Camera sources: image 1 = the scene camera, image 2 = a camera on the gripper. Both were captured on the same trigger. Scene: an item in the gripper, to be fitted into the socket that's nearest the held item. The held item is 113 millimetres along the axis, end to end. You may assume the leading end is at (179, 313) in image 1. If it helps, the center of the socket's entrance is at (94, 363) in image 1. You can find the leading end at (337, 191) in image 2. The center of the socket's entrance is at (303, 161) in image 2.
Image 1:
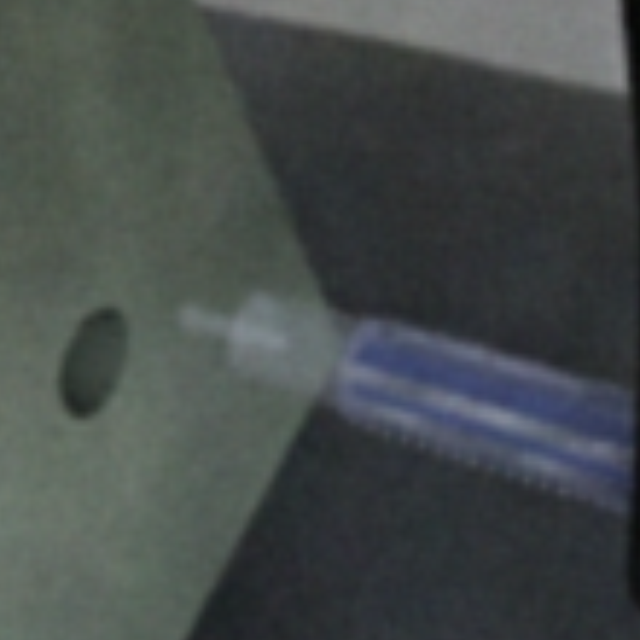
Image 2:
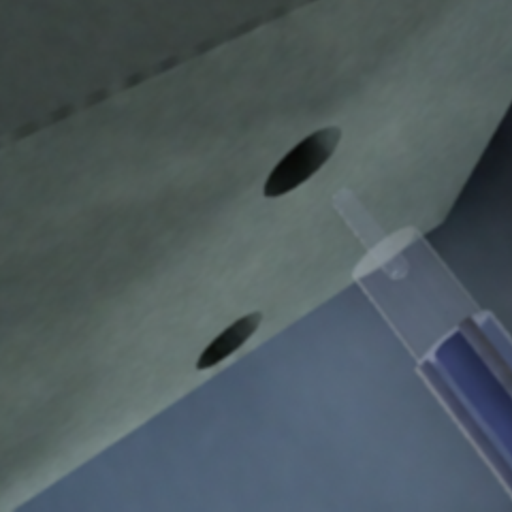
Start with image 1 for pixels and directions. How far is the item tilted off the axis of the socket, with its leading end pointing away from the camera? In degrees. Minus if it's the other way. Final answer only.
+4
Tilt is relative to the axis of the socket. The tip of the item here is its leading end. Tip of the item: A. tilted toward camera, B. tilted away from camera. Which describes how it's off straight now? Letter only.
B
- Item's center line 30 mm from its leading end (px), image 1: (492, 408)
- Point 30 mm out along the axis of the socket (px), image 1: (398, 467)
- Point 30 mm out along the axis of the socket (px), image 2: (498, 379)
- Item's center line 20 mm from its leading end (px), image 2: (463, 353)
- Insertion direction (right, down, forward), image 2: [-0.66, -0.68, 0.32]
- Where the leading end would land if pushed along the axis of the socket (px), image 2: (293, 142)
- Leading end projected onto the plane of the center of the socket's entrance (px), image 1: (113, 293)
